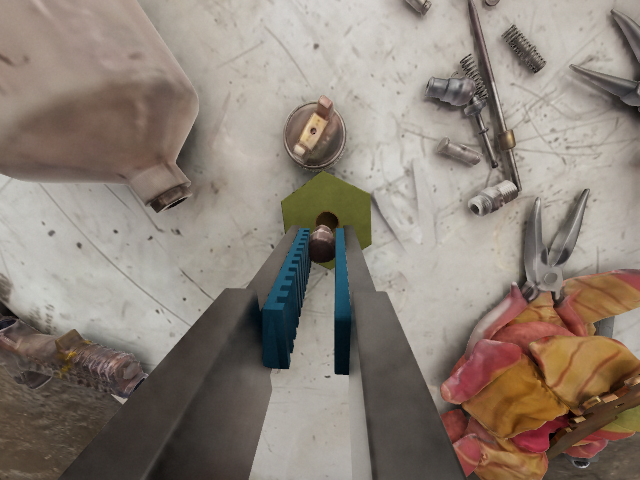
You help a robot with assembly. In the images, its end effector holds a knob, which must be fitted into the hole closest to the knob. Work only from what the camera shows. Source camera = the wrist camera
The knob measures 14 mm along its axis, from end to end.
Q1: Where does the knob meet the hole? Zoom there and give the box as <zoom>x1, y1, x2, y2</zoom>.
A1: <zoom>280, 180, 380, 280</zoom>
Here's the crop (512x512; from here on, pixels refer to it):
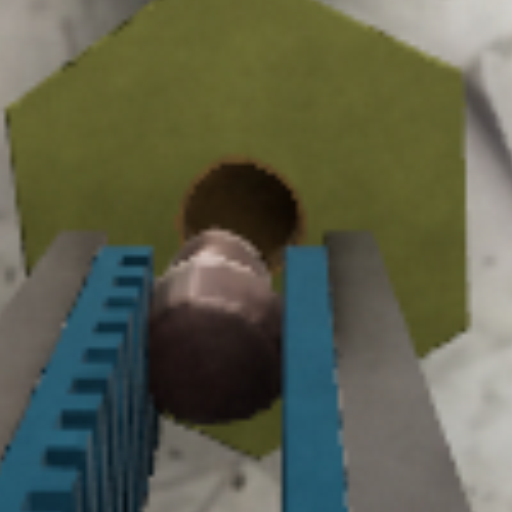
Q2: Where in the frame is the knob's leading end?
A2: [219, 267]
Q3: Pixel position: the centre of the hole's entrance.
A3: [240, 221]
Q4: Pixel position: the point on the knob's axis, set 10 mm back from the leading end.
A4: [212, 335]
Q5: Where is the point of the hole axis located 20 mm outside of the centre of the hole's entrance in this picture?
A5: [238, 262]
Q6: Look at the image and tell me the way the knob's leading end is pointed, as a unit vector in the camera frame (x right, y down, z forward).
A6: [0.06, -0.54, 0.84]
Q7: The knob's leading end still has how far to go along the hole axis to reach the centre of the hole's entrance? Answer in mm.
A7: Hard to tell from nearly end-on: roughly 23 to 36 mm. A side view would help.
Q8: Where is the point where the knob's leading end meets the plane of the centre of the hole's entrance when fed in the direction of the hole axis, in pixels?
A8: [227, 205]
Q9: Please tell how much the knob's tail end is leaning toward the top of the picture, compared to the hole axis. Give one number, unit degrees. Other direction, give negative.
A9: -18
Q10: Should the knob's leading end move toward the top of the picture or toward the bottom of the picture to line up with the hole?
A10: Down
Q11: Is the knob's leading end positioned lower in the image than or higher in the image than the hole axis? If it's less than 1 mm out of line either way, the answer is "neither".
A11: Higher
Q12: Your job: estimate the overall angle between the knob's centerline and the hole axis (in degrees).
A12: 18
